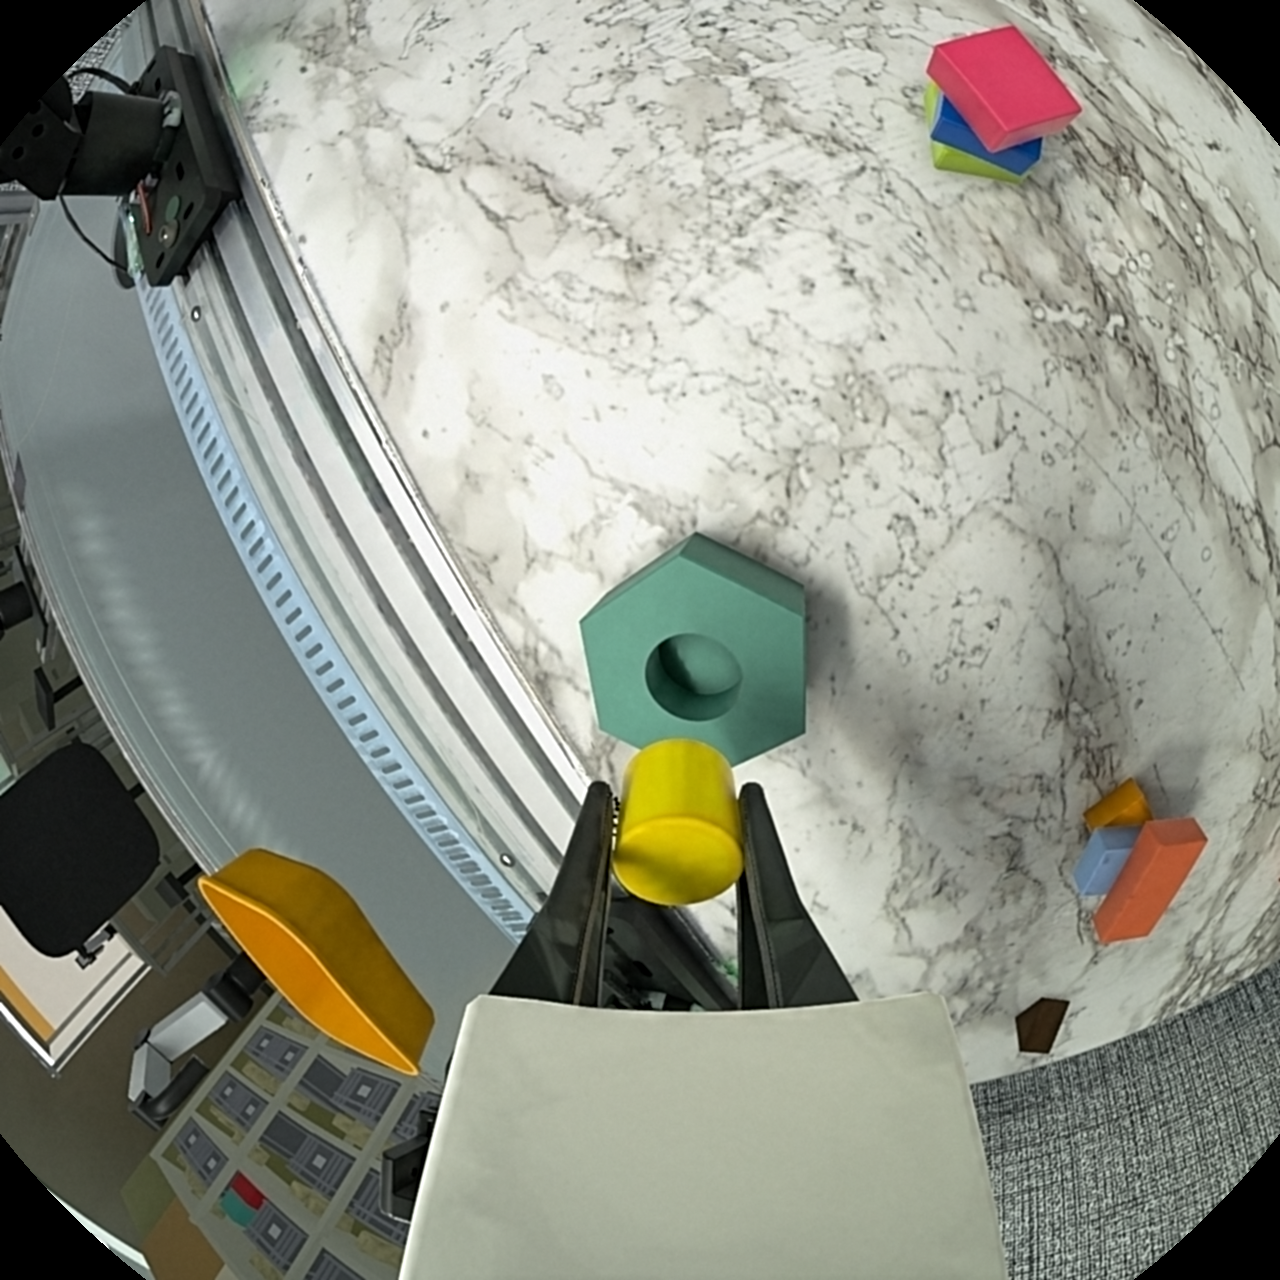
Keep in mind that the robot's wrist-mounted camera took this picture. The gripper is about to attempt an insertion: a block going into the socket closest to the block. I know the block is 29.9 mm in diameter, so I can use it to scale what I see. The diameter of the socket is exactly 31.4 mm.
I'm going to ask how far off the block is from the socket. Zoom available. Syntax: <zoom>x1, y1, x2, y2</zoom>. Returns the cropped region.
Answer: <zoom>550, 540, 900, 890</zoom>
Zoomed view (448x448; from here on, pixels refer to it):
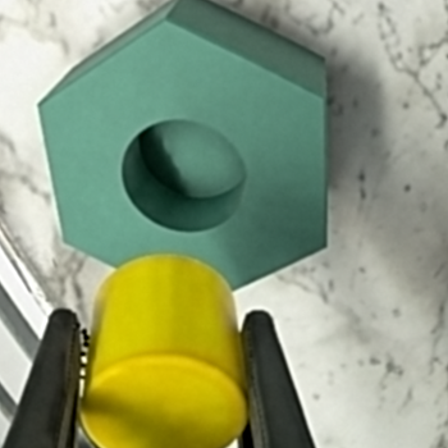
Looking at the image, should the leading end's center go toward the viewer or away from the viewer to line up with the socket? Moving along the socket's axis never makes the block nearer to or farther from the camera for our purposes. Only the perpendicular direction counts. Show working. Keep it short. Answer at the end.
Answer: Leading end at (164, 310), socket at (183, 178)
Gap along the axis ≈ 37.5 mm
Pushed straight in, it lands at (194, 219)
Its miss has a component of 35.4 px away from the viewer
Scale that way ≈ 3.43 px/mm
Offset = 35.4 / 3.43 = 10.3 mm
So: Toward
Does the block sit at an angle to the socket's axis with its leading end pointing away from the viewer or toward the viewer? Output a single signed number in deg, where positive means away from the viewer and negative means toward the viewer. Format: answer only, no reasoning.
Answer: 4
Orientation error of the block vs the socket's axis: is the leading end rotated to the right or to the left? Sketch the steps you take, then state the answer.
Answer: Leading end at (164, 310)
30 mm back along its center line: (164, 414)
If it were straight, that would be at (128, 412)
The difference has a component of 34.3 px to the right
At about 5.64 px/mm, that's 34.3 / 5.64 = 6.1 mm
Its tail end leans asin(6.1 / 30) = 12° that way, so its leading end points to the left
So: Left
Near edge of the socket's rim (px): (201, 123)
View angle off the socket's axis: 30°
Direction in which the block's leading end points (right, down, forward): [0.05, -0.41, 0.91]
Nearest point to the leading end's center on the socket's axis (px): (149, 264)
